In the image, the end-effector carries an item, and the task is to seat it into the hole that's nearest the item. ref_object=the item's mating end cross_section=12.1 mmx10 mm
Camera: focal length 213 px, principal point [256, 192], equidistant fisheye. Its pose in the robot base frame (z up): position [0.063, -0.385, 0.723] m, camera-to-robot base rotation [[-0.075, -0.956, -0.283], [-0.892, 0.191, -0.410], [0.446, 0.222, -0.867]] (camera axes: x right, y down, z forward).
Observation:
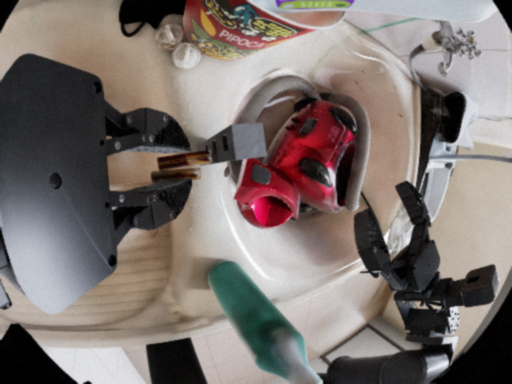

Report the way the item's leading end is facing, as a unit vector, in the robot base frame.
[-0.02, -1.00, 0.01]
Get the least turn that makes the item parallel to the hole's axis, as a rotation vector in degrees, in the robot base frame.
[1, 0, 1]
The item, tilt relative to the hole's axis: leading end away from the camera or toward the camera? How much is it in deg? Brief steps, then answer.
If it were straight, the item would be seen about 76° from end-on
It's seen about 77° from end-on
Its rear end leans 77 - 76 = 1° away from the camera, so its leading end points toward the camera
Answer: Toward, 1°
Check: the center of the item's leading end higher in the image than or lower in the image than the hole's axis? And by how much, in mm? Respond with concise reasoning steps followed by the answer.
Leading end at [211, 156], hole at [214, 147]
Gap along the axis ≈ 2.5 mm
Pushed straight in, it lands at [213, 156]
Its miss has a component of 8.8 px down in the image
Scale that way ≈ 1.01 px/mm
Offset = 8.8 / 1.01 = 8.7 mm
Answer: Lower, 8.7 mm
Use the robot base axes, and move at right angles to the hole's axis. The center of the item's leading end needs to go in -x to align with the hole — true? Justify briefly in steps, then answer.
Move down in the image ≈ -8.7 mm, along [-1.00, 0.01, 0.08]
Move away from the camera ≈ -7.5 mm, along [-0.08, 0.00, -1.00]
x: -8.7 × -1.0 + -7.5 × -0.08 = 9.3 mm
Answer: No
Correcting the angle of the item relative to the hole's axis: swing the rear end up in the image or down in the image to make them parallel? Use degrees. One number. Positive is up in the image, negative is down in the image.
-1
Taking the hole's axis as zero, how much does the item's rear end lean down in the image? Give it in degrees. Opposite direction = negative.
-1
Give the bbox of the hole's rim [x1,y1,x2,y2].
[212, 139, 216, 154]
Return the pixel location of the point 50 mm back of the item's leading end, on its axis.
[161, 163]
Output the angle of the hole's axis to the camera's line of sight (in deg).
75°
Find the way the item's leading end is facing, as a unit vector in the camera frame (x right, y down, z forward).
[0.90, -0.17, 0.41]
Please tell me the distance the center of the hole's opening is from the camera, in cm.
20.9 cm
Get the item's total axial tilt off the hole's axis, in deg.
1°
